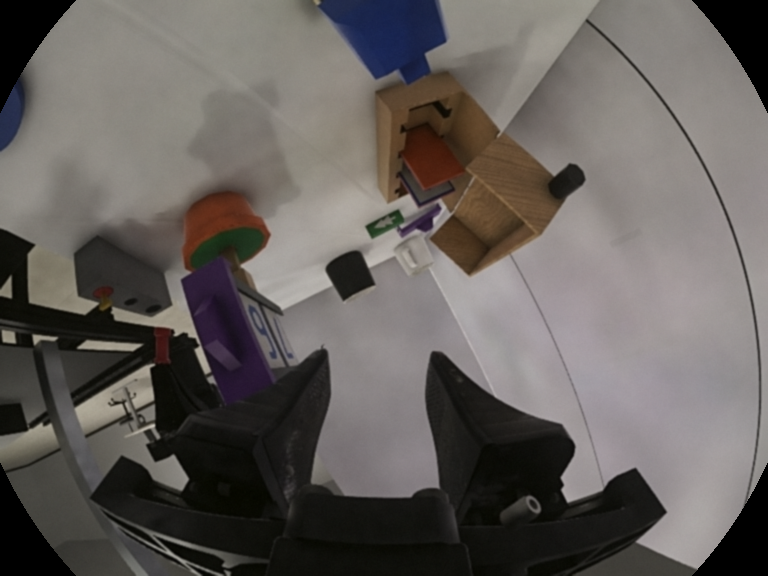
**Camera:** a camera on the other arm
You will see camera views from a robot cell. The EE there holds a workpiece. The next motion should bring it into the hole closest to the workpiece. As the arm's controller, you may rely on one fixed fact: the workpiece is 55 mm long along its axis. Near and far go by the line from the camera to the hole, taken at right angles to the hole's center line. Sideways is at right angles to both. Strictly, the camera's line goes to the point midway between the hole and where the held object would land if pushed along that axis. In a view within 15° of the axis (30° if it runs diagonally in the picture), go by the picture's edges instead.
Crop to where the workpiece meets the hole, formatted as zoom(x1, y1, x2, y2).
zoom(100, 300, 210, 410)
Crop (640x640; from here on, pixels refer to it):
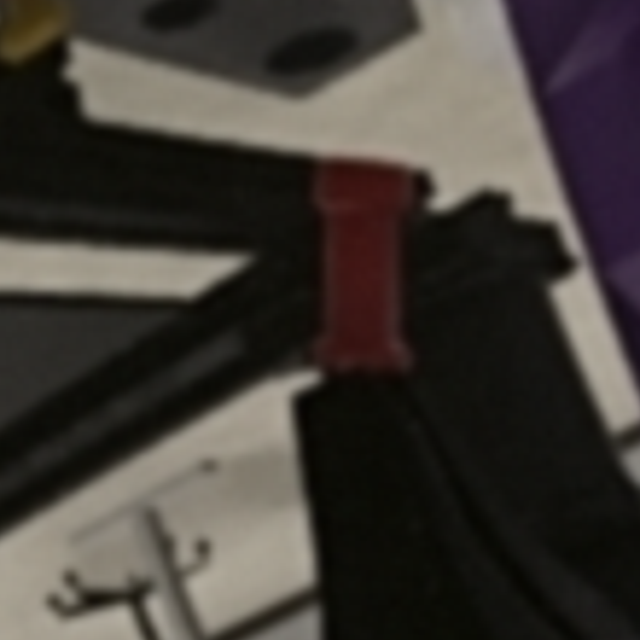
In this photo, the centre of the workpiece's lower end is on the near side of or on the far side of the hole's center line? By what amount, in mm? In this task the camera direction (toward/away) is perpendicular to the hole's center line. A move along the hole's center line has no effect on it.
Unclear from this view: probably between 7 mm to the near side and 7 mm to the far side. A closer look or another angle would help.
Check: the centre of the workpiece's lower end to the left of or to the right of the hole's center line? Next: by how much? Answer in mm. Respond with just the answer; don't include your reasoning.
Right, 4 mm
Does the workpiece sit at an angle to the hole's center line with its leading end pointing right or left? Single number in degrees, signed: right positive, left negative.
+22.0
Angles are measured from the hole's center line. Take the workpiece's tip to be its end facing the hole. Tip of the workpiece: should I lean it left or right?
Left.
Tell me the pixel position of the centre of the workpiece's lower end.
(365, 160)
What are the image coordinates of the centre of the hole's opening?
(312, 52)
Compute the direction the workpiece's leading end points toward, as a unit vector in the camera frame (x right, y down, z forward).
[-0.04, -0.98, 0.20]
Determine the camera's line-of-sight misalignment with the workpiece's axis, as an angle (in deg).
87.0°
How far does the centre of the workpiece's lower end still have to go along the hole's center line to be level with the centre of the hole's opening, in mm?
24 mm
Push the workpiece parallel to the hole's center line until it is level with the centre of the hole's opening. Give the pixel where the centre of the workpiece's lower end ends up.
(332, 50)
